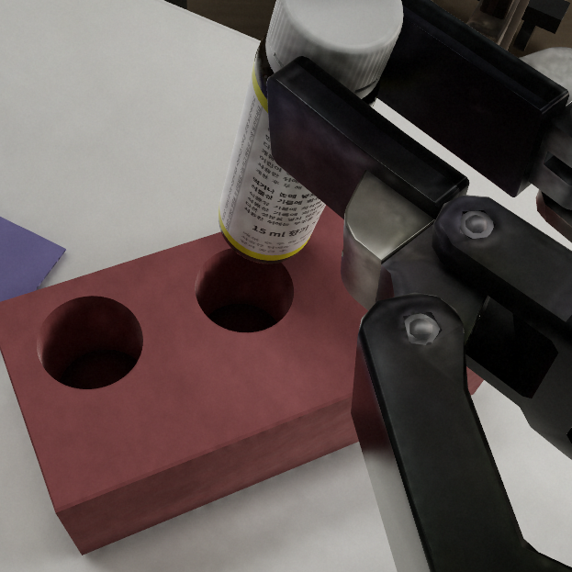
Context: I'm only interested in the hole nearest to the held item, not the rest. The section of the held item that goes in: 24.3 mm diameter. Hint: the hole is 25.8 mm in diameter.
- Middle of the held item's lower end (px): (263, 223)
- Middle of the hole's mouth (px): (244, 288)
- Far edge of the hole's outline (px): (248, 247)
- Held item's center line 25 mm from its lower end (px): (283, 171)
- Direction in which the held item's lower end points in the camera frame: [-0.22, 0.32, 0.92]
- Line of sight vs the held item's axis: 29.6 deg
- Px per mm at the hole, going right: 3.9
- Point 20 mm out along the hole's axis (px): (247, 245)
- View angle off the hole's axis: 30.9 deg
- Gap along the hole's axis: 12.6 mm
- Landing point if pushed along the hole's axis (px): (260, 251)
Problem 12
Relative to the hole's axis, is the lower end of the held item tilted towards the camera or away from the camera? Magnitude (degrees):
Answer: 6.9 deg away
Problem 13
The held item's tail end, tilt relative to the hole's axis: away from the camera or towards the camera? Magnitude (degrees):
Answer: 6.9 deg towards
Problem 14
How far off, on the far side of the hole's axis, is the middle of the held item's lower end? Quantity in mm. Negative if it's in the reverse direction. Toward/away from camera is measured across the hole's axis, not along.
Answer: +12.0
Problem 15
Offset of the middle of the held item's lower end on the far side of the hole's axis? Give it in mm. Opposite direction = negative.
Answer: +12.0
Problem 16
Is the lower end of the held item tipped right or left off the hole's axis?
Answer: Left
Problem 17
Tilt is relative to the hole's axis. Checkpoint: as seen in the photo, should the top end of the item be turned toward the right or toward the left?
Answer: left
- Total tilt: 10.2 deg
